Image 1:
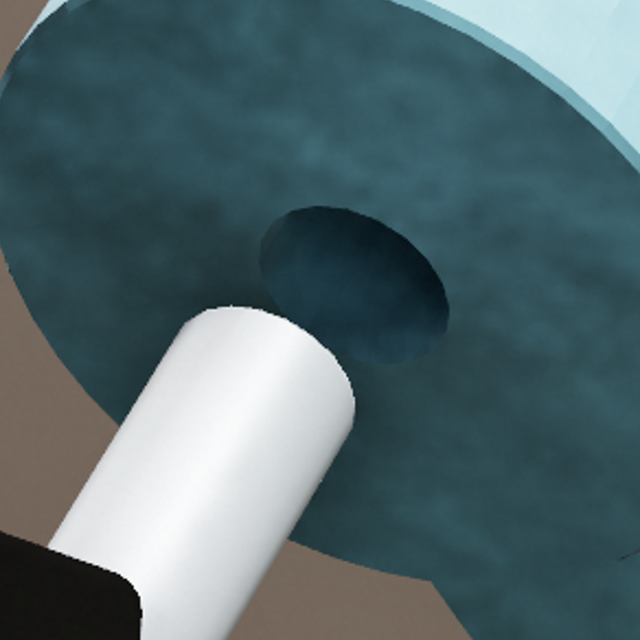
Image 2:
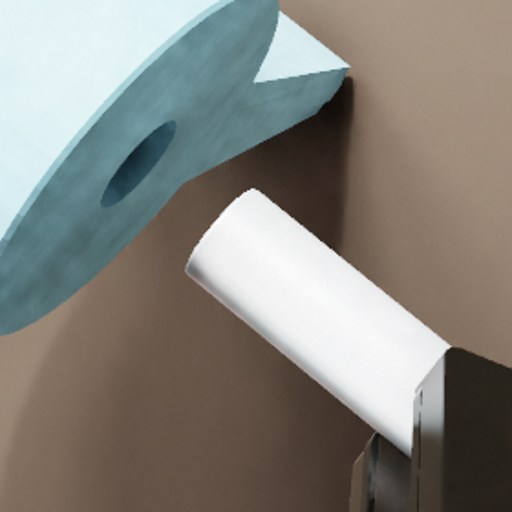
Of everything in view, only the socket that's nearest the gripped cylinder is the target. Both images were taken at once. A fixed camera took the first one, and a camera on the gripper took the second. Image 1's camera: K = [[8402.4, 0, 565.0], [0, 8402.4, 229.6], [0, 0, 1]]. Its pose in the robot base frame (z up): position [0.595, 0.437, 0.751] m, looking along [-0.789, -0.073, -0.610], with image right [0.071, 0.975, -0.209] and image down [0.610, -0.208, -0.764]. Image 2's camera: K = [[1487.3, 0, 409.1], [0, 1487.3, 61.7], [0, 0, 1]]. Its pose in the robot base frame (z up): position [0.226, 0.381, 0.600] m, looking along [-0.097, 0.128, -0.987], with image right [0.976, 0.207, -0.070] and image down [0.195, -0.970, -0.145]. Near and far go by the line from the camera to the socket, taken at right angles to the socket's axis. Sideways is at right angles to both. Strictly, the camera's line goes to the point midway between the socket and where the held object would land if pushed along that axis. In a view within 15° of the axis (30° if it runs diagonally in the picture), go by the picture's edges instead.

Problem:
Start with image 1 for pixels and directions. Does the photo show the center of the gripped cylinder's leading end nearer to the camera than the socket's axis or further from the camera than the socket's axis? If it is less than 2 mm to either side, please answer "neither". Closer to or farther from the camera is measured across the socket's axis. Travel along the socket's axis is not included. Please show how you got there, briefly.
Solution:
Image 1: leading end at (266, 378), socket at (353, 285)
Image 2: leading end at (219, 229), socket at (139, 164)
Let g be the gap along the axis, d the offset away from image 1's camera, and s the offset to the right in image 1
s ≈ -1.6 mm
In image 1 it looks 7.7 mm out along the axis: 0.75 g + 0.66 d = 7.7
In image 2 it looks 11.6 mm out along the axis: 0.97 g + 0.21 d + 0.12 s = 11.6
Solving: g = 12.8 mm, d = -2.8 mm
Answer: nearer
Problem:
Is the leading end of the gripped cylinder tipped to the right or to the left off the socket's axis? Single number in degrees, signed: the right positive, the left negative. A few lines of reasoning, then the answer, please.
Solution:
Leading end at (266, 378)
10 mm back along its center line: (201, 487)
If it were straight, that would be at (200, 486)
The difference has a component of 1.1 px to the right
At about 16.52 px/mm, that's 1.1 / 16.52 = 0.1 mm
Its back end leans asin(0.1 / 10) = 1° that way, so its leading end points to the left
Answer: -1
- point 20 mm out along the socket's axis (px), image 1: (225, 496)
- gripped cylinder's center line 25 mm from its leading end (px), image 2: (392, 370)
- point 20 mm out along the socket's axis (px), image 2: (271, 272)
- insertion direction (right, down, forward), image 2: [-0.78, -0.61, 0.14]
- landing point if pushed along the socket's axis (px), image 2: (134, 159)
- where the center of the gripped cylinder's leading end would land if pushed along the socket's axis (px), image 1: (347, 245)
